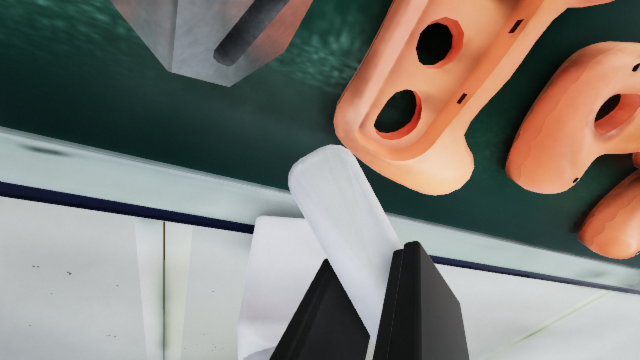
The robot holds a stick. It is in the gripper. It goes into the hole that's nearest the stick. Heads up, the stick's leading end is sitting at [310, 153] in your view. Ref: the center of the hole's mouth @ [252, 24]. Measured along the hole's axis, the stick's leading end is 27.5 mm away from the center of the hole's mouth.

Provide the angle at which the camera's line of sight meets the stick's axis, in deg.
86°
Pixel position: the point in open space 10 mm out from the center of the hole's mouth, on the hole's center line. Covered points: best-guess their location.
[283, 64]
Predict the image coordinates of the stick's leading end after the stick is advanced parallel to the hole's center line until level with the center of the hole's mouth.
[246, 72]
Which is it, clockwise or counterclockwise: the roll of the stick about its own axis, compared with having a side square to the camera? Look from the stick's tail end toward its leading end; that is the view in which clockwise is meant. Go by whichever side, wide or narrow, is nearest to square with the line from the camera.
Counterclockwise
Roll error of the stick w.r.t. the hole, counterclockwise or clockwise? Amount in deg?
Clockwise, 2°
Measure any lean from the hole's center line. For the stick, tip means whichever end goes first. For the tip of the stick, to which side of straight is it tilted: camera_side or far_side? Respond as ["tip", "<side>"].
["tip", "far_side"]
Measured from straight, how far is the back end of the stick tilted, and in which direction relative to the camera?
2°, toward the camera
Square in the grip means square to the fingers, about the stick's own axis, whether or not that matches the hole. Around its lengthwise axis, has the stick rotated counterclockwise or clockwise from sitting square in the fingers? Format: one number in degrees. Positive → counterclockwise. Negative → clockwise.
-22
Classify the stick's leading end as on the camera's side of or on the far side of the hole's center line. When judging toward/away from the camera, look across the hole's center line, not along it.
Far side
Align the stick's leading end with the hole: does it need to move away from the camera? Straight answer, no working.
No
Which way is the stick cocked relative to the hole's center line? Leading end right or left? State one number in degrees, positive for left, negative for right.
-10
